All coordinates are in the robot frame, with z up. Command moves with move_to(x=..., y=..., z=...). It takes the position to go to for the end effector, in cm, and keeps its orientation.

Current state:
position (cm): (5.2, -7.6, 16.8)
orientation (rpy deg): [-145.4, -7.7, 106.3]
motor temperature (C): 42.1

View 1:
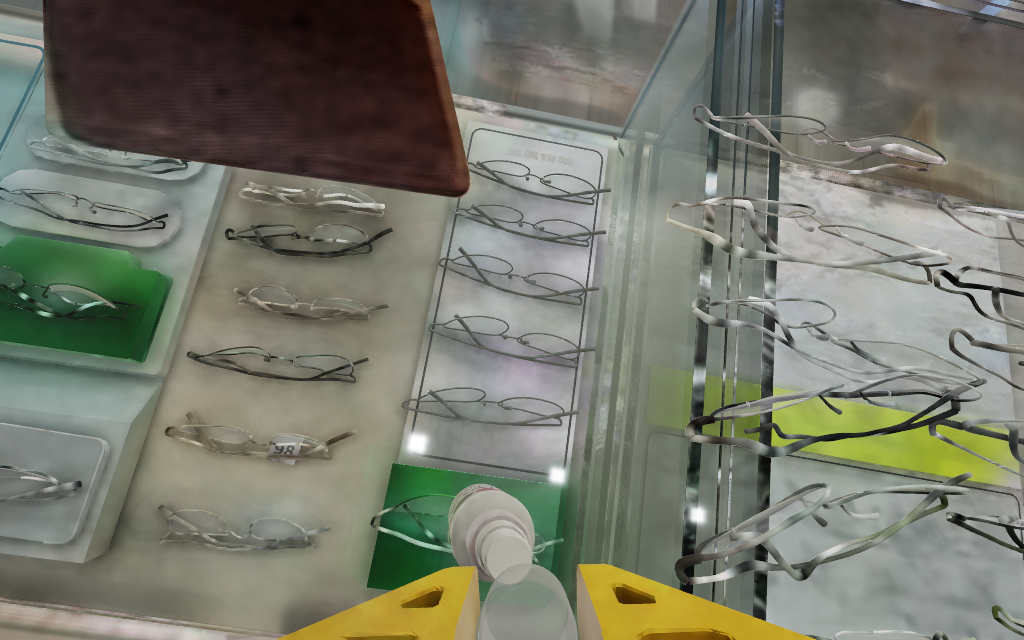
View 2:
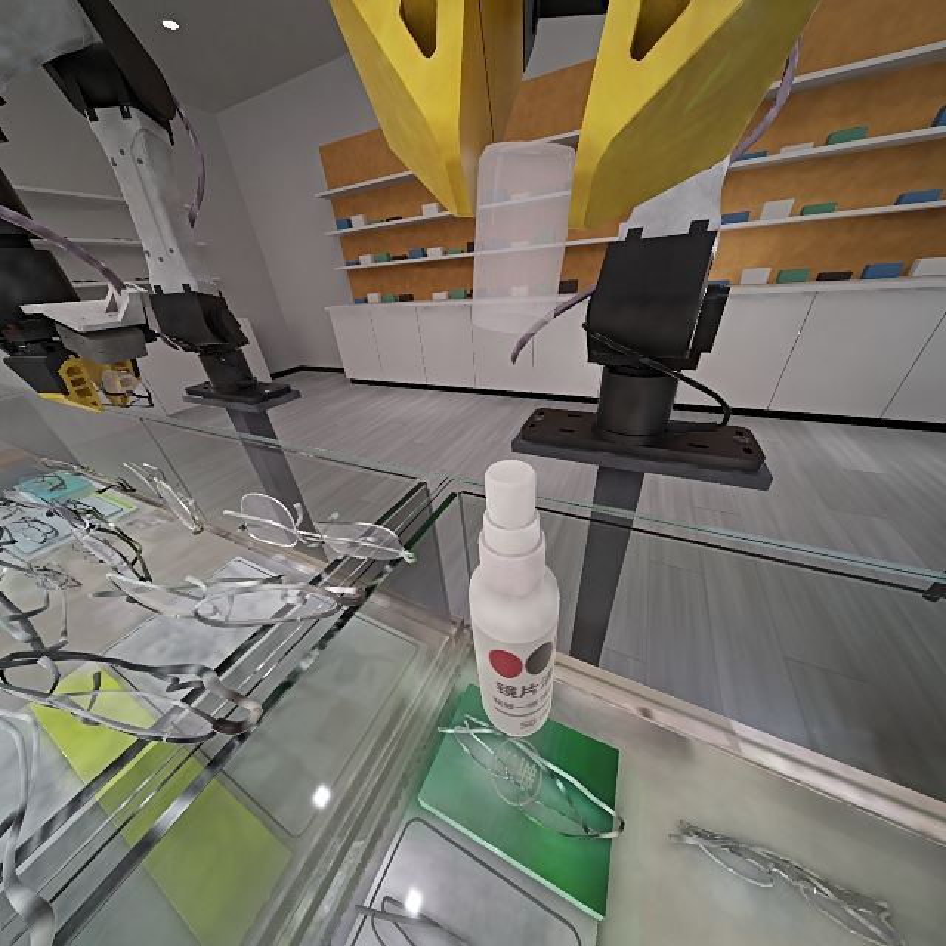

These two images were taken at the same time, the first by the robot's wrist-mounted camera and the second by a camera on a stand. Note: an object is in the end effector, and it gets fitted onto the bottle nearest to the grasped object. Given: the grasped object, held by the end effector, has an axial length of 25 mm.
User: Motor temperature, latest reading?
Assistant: 42.1 C
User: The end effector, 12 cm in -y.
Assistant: move_to(x=5.2, y=-19.6, z=16.8)
